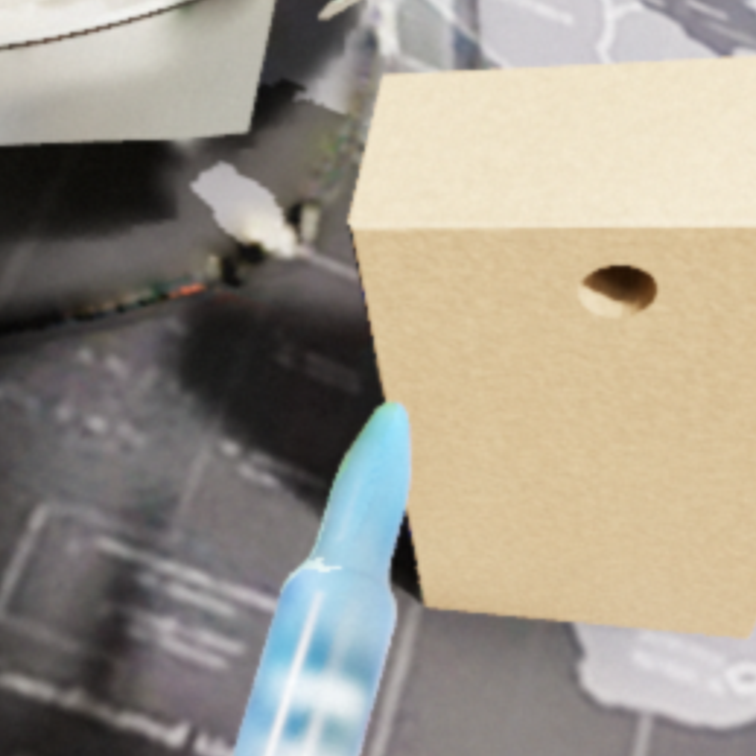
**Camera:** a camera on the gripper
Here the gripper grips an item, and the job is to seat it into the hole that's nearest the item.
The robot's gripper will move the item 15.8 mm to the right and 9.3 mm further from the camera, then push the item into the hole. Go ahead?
No. Swing the item's tail end 2° to the right and 9° nearer to the camera, pivoting on its leading end. Then make that move, and push it straight in.

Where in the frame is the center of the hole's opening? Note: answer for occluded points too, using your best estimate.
[617, 291]

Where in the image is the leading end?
[393, 404]

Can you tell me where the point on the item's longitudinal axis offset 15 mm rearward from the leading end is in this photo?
[350, 597]

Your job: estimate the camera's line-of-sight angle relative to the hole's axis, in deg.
49

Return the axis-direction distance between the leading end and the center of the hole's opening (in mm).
20.3

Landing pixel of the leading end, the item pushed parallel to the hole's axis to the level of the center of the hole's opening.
[435, 195]

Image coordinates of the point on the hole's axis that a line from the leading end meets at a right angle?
[593, 495]
